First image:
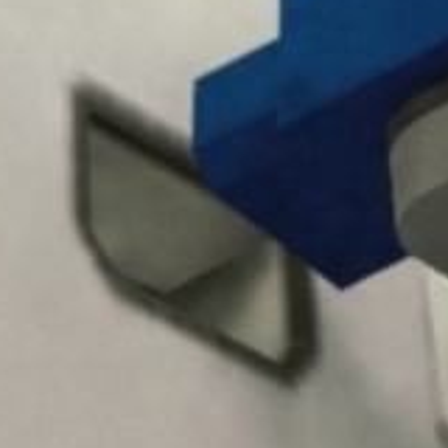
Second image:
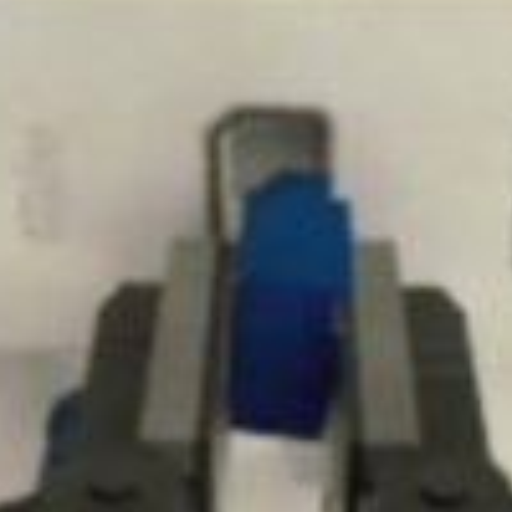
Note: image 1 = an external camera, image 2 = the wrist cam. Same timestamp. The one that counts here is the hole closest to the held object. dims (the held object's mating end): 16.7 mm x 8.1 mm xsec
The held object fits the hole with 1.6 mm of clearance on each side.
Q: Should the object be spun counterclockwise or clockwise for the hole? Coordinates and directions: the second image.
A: Counterclockwise
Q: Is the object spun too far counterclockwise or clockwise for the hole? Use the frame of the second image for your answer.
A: Clockwise
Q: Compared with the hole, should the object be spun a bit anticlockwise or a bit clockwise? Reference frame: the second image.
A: anticlockwise
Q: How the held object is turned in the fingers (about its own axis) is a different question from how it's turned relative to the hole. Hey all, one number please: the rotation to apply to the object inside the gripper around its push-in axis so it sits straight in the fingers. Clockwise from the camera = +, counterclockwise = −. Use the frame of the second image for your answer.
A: -8°
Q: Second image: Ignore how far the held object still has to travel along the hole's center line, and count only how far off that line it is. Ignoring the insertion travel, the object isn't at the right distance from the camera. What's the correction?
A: Bring it closer to the camera.
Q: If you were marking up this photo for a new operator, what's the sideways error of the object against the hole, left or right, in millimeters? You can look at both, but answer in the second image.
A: Right, 2.5 mm
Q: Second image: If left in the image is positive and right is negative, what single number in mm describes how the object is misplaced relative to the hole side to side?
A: -2.5 mm
